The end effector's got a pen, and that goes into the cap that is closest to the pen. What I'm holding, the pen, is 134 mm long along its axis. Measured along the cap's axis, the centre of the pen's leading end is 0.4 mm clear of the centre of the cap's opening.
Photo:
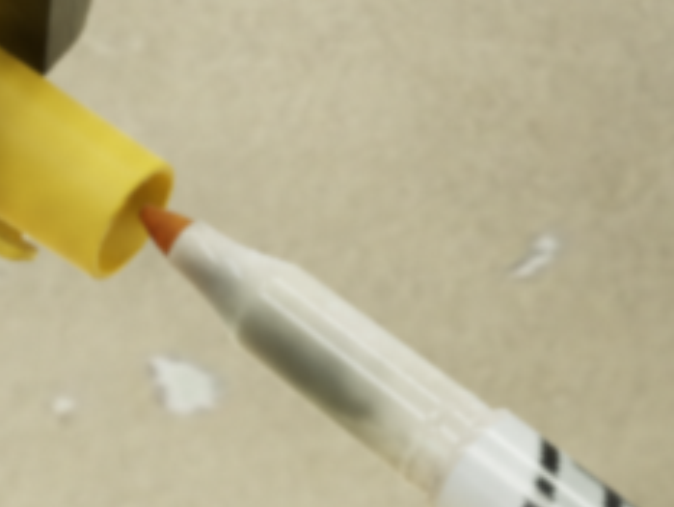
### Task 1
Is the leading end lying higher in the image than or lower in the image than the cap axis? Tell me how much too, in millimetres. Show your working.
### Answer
Leading end at x=142, y=209, cap at x=133, y=222
Gap along the axis ≈ 0.4 mm
Pushed straight in, it lands at x=138, y=207
Its miss has a component of 15.3 px toward the top of the picture
Scale that way ≈ 12.72 px/mm
Offset = 15.3 / 12.72 = 1.2 mm
Answer: 1.2 mm higher
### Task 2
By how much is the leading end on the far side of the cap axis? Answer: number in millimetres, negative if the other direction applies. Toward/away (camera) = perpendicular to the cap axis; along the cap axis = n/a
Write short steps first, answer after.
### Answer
Leading end at x=142, y=209, cap at x=133, y=222
Gap along the axis ≈ 0.4 mm
Pushed straight in, it lands at x=138, y=207
Its miss has a component of 5.2 px to the near side
Scale that way ≈ 4.02 px/mm
Offset = 5.2 / 4.02 = 1.3 mm
Answer: -1.3
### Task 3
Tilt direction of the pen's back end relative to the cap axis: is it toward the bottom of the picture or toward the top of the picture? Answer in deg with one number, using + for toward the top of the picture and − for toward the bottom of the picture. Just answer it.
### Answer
-4
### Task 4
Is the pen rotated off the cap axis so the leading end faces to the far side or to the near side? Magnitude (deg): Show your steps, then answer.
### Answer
Leading end at x=142, y=209
30 mm back along its center line: x=430, y=431
If it were straight, that would be at x=447, y=414
The difference has a component of 4.0 px to the near side
At about 3.52 px/mm, that's 4.0 / 3.52 = 1.1 mm
Its back end leans asin(1.1 / 30) = 2° that way, so its leading end points to the far side
Answer: 2 deg to the far side
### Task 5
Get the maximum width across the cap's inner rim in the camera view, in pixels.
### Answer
117
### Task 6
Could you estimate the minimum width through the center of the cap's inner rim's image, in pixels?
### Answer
37
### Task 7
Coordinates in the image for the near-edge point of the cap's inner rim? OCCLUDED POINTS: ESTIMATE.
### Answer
x=117, y=212
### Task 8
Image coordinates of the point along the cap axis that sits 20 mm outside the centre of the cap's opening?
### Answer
x=335, y=358
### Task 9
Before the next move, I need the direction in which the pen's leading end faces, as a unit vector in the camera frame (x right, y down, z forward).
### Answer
[-0.74, -0.57, 0.35]
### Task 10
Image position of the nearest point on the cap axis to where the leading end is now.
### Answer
x=138, y=225
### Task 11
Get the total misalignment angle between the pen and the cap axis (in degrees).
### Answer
4
